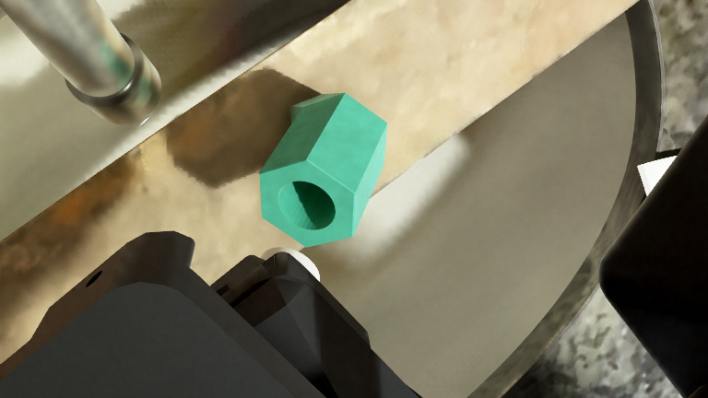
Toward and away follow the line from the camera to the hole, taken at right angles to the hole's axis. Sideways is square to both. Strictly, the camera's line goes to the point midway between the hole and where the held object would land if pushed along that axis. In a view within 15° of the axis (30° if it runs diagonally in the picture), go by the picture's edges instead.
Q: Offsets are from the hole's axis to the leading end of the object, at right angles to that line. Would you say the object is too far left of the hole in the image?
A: No
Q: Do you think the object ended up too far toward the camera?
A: Yes
